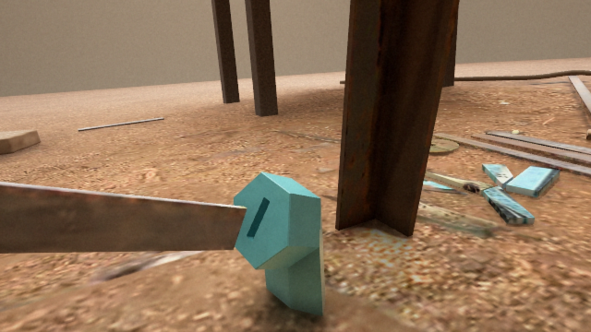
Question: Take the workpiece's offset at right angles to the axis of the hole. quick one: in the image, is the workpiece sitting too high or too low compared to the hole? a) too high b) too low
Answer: b
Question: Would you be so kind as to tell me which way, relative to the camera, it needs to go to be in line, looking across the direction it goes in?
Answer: Away from the camera
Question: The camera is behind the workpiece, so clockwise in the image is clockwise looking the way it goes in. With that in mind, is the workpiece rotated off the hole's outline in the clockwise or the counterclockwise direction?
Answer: It's rotated off in the counterclockwise direction.
